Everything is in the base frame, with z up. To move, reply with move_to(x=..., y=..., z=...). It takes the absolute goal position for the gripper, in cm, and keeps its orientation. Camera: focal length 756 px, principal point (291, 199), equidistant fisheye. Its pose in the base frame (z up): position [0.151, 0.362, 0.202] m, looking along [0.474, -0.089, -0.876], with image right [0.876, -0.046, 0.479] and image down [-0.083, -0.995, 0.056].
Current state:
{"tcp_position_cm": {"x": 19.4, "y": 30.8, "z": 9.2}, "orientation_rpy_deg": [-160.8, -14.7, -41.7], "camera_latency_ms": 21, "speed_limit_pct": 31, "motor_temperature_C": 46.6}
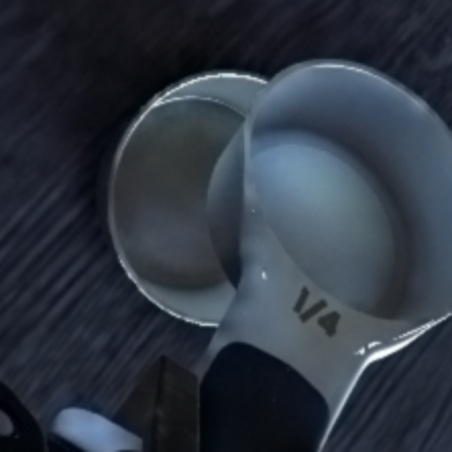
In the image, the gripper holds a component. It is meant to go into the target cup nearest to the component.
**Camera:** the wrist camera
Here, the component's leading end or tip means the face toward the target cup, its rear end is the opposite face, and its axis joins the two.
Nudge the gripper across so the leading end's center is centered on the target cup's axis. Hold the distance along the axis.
move_to(x=18.6, y=31.4, z=9.2)
